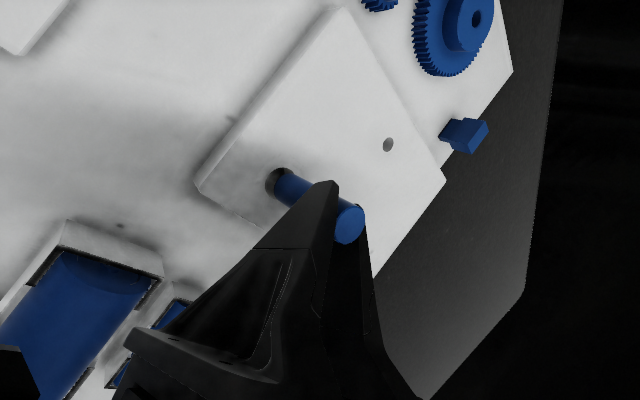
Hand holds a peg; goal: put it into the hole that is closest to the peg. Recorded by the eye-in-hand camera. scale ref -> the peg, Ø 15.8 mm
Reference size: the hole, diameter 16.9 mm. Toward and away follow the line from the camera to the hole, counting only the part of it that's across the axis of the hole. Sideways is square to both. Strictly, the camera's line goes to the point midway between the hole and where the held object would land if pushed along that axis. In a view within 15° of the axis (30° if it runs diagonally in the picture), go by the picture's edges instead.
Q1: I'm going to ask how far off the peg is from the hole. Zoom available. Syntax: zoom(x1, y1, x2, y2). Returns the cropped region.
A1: zoom(250, 140, 380, 270)
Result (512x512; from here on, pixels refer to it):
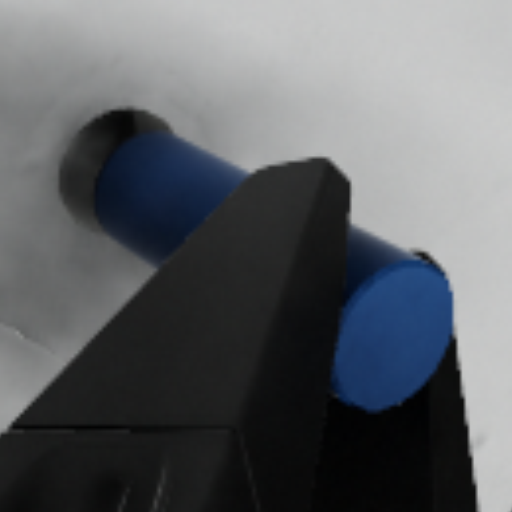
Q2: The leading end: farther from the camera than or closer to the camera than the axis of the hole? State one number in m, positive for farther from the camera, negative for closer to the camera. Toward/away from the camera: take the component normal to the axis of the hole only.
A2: 0.0033
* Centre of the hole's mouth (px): (122, 172)
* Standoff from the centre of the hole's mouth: 0.0018 m
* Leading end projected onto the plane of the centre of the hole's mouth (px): (140, 183)
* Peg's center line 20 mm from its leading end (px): (231, 239)
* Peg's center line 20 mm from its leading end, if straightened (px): (223, 248)
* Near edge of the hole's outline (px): (75, 136)
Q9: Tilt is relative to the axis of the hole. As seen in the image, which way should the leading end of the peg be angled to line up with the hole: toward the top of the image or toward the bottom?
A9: top
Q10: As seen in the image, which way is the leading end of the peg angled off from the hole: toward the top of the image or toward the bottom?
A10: bottom
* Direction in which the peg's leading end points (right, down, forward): [-0.57, -0.32, 0.75]
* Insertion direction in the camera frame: [-0.53, -0.38, 0.76]
